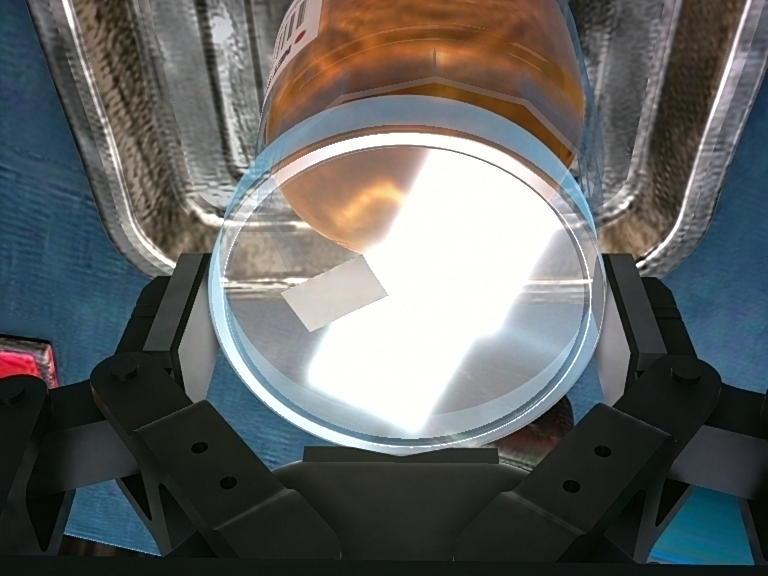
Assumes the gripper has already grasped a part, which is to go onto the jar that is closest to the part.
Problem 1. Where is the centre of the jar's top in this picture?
(427, 221)
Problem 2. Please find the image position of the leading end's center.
(407, 273)
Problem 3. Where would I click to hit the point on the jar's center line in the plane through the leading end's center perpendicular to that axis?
(428, 264)
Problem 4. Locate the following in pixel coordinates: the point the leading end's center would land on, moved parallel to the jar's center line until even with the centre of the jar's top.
(407, 230)
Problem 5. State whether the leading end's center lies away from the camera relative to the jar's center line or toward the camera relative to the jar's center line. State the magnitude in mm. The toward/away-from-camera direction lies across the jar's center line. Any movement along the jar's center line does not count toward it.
3.0 mm away
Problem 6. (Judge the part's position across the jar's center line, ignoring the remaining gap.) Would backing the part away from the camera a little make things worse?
Yes
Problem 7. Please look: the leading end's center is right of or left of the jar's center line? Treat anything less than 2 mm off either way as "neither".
Left
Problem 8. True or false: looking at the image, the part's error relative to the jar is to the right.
False
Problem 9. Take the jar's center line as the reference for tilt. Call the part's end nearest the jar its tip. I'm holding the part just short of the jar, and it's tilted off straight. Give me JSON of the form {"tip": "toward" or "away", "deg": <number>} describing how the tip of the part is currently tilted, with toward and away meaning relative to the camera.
{"tip": "away", "deg": 12.0}
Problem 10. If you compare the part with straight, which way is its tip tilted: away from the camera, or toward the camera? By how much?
Away from the camera, 12.0 degrees
